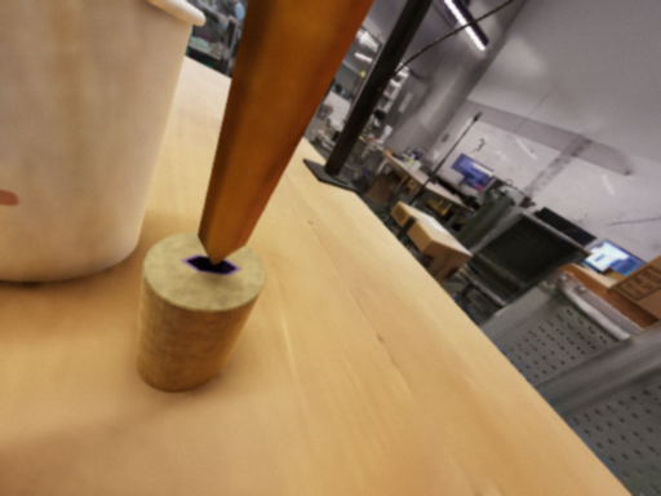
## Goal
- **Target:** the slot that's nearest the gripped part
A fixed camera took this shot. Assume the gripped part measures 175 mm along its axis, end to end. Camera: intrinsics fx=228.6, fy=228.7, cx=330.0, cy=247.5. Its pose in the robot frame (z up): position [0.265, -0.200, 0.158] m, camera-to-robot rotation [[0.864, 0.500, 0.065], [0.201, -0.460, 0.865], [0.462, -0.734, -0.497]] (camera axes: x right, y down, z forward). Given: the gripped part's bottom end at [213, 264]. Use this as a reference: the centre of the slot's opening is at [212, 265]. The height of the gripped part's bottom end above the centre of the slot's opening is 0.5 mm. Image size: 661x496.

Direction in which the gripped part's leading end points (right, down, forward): [-0.52, 0.49, 0.70]
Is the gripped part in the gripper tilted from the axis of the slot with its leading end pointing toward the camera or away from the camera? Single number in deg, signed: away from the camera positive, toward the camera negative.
19
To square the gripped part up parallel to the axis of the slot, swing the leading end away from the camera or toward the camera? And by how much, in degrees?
Toward, 19°
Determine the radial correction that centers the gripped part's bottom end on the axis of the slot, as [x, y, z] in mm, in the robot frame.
[-0.3, 0.1, 0.0]
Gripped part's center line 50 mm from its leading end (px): [262, 135]
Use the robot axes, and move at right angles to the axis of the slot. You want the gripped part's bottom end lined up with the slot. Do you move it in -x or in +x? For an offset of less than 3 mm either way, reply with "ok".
ok
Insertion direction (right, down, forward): [-0.46, 0.73, 0.50]
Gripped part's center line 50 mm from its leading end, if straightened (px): [262, 101]
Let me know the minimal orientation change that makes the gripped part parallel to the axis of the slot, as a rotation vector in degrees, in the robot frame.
[-16, -9, 0]
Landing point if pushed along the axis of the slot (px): [213, 265]
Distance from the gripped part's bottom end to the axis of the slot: 0.3 mm
